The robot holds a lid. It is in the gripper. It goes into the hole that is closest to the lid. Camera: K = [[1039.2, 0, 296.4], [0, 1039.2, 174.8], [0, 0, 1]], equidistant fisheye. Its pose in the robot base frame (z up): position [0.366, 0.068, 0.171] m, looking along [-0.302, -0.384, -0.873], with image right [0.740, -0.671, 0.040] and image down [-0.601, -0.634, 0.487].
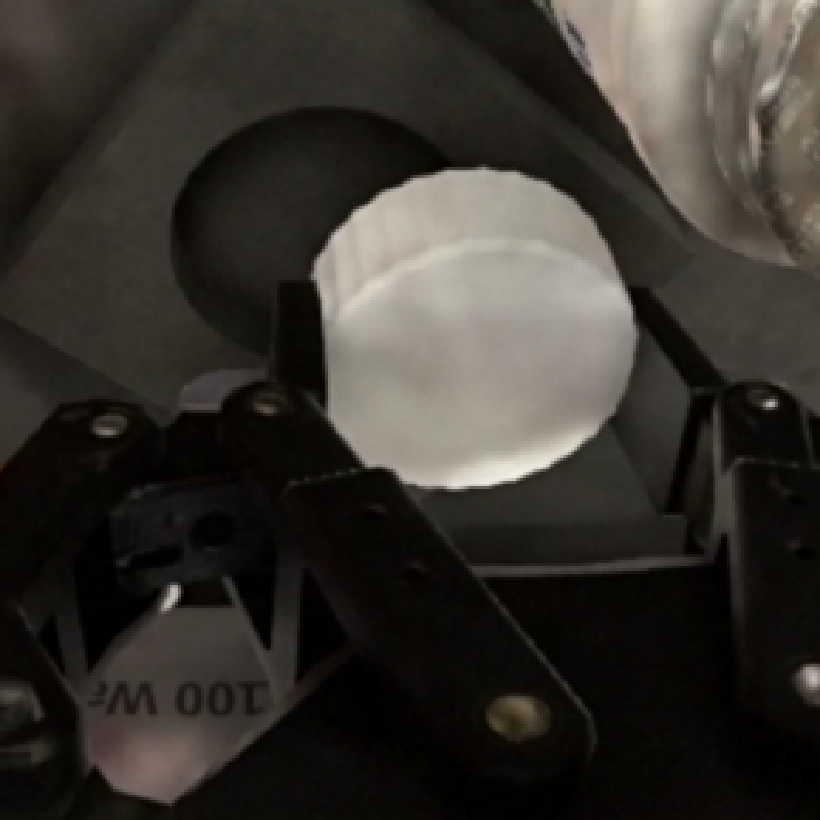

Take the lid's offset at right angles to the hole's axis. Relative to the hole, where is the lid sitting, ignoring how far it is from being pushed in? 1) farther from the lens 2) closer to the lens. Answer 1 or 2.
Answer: 1
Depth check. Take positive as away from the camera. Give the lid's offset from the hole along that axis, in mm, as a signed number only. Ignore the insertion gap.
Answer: +8.2
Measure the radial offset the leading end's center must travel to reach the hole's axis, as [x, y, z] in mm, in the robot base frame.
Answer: [-14.0, 17.5, 0.0]
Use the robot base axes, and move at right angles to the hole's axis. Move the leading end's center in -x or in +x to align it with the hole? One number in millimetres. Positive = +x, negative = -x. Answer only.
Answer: -14.0
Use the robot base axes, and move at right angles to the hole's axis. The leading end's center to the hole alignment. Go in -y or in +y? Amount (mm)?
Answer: +y, 17.5 mm
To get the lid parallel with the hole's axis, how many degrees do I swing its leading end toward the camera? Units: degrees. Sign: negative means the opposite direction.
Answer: -1
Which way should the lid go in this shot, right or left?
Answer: It should go left.
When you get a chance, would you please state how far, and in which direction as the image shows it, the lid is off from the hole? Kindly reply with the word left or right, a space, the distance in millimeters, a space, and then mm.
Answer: right 20.9 mm
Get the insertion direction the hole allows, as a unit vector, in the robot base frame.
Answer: [0.00, 0.00, -1.00]
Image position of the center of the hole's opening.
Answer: (322, 245)
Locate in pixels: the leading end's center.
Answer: (460, 302)
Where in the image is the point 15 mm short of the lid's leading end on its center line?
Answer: (475, 361)
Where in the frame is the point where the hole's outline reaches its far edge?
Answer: (350, 360)
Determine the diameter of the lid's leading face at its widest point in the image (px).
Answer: 310 px
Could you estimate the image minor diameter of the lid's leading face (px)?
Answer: 242 px
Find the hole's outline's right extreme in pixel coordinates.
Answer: (472, 214)
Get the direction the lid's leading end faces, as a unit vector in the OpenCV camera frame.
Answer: [-0.02, -0.50, 0.86]
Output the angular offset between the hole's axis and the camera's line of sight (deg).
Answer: 33 degrees
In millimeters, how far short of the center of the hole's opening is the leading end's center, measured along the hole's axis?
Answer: 12.8 mm
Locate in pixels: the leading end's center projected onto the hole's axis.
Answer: (326, 288)
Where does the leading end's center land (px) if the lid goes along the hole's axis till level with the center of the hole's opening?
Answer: (448, 259)
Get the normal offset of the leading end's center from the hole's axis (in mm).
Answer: 22.4 mm
